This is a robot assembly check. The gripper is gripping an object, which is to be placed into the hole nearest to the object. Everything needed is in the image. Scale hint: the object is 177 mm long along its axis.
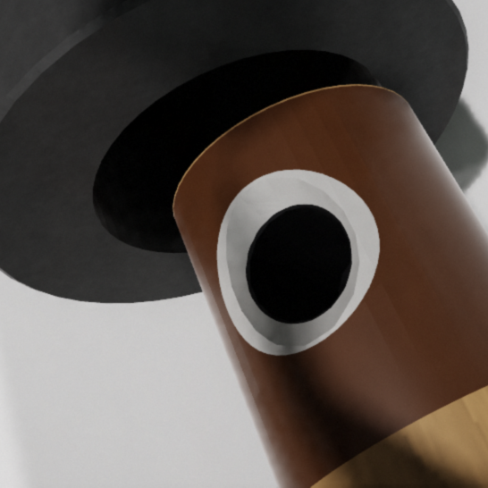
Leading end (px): (300, 173)
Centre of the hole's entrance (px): (250, 163)
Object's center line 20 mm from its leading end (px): (374, 323)
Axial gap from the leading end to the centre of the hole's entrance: 3.0 mm
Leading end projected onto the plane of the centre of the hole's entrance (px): (289, 153)

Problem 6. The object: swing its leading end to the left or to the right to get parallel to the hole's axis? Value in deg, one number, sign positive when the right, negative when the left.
-1

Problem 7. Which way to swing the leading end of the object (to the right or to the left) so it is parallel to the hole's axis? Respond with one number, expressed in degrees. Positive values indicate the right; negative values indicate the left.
-1

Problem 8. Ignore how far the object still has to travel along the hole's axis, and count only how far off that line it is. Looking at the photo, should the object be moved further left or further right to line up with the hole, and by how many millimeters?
Further left, 4.5 mm

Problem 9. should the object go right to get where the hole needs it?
no

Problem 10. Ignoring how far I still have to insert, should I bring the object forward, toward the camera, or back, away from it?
I should bring it forward.

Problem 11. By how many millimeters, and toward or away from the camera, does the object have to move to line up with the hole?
2.1 mm toward the camera.

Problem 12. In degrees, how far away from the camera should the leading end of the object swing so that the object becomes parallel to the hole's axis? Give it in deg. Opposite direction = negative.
+1

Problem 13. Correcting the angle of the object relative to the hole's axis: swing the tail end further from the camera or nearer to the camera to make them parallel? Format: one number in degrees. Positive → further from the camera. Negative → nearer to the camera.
-1
